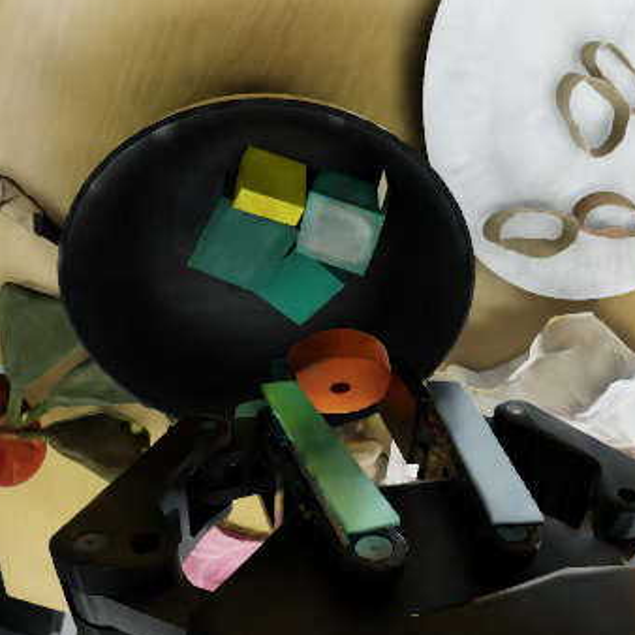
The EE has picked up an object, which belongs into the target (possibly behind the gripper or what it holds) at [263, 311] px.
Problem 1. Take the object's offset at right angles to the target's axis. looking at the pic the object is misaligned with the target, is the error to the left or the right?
to the right
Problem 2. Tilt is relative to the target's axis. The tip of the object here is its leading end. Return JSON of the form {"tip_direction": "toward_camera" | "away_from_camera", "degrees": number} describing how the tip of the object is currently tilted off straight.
{"tip_direction": "toward_camera", "degrees": 9.4}
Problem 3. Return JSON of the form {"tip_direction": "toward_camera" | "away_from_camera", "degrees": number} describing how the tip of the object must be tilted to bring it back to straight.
{"tip_direction": "away_from_camera", "degrees": 9.4}
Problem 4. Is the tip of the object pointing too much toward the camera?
Yes
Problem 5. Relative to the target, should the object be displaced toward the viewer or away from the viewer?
Away from the viewer
